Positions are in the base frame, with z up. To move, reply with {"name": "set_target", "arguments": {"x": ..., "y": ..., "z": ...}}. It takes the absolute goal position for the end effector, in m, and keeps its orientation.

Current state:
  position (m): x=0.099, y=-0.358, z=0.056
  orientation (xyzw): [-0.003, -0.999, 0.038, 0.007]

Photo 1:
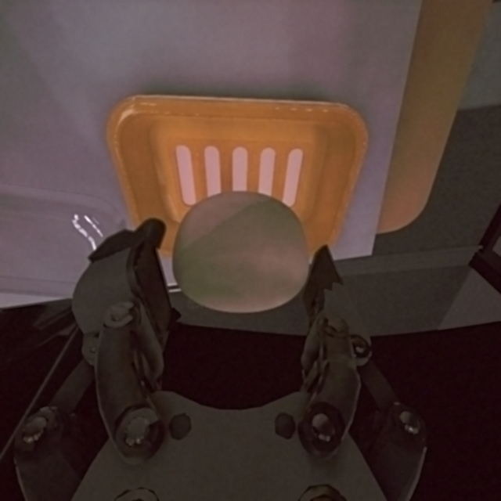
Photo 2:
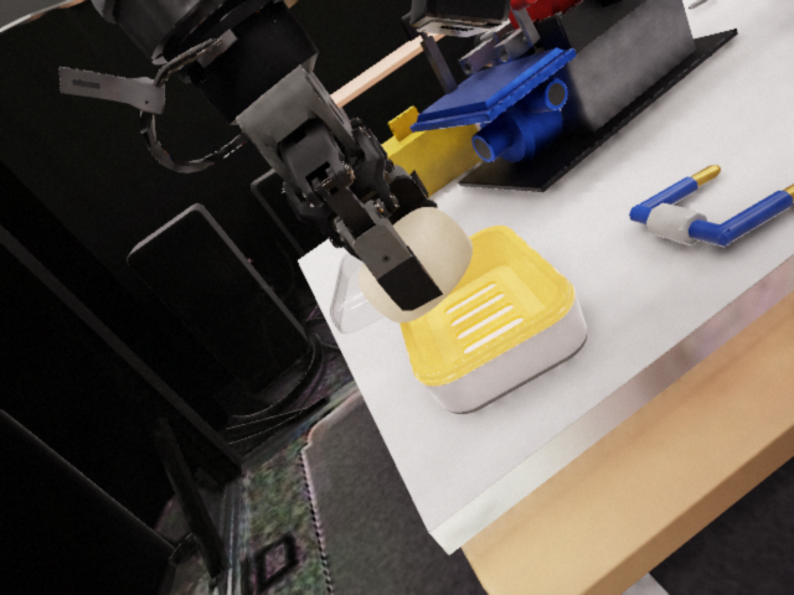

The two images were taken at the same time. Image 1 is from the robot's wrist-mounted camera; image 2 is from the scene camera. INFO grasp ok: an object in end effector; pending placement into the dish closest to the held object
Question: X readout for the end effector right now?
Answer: 0.099
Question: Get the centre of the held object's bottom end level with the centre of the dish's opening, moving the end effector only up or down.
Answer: {"name": "set_target", "arguments": {"x": 0.099, "y": -0.358, "z": 0.040}}
